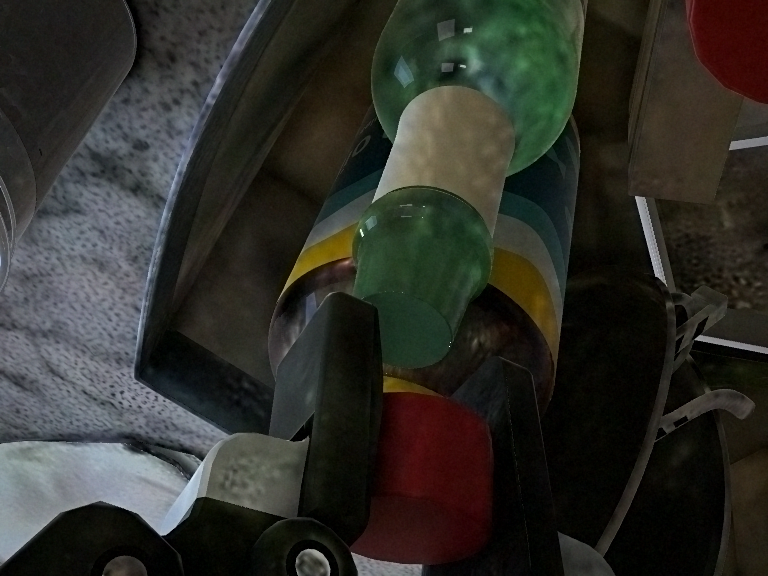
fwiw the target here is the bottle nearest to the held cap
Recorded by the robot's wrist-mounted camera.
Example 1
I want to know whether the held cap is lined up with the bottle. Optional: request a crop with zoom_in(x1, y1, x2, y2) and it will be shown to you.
zoom_in(220, 180, 590, 550)
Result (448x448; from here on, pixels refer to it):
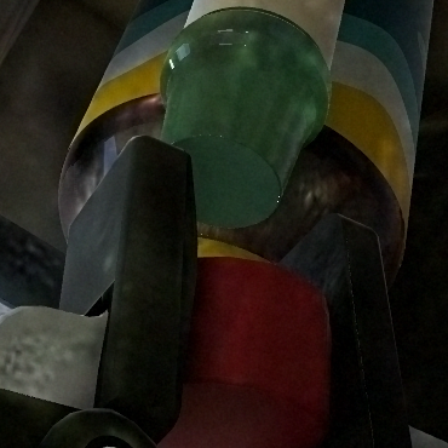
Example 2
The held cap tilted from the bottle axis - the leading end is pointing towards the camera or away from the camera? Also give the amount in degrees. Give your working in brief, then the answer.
Leading end at [230, 307]
10 mm back along its center line: [223, 386]
If it were straight, that would be at [212, 378]
The difference has a component of 6.9 px away from the camera
At about 5.01 px/mm, that's 6.9 / 5.01 = 1.4 mm
Its rear end leans asin(1.4 / 10) = 8° that way, so its leading end points towards the camera
=> towards, 8 degrees
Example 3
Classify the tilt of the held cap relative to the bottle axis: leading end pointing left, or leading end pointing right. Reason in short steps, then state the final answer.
Leading end at [230, 307]
10 mm back along its center line: [223, 386]
If it were straight, that would be at [212, 378]
The difference has a component of 12.4 px right
At about 9.03 px/mm, that's 12.4 / 9.03 = 1.4 mm
Its rear end leans asin(1.4 / 10) = 8° that way, so its leading end points left
=> left
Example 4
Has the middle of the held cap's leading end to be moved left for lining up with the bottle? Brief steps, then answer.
Leading end at [230, 307], bottle at [217, 184]
Gap along the axis ≈ 21.6 mm
Pushed straight on, it lands at [263, 179]
Its miss has a component of 43.7 px right
Scale that way ≈ 7.46 px/mm
Offset = 43.7 / 7.46 = 5.9 mm
=> yes
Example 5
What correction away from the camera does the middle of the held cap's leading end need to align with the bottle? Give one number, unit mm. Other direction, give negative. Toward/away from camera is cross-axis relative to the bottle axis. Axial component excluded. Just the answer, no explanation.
3.3
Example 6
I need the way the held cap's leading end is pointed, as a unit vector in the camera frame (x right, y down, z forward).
[0.11, -0.78, 0.61]
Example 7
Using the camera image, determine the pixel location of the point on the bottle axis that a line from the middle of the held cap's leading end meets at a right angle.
[179, 309]
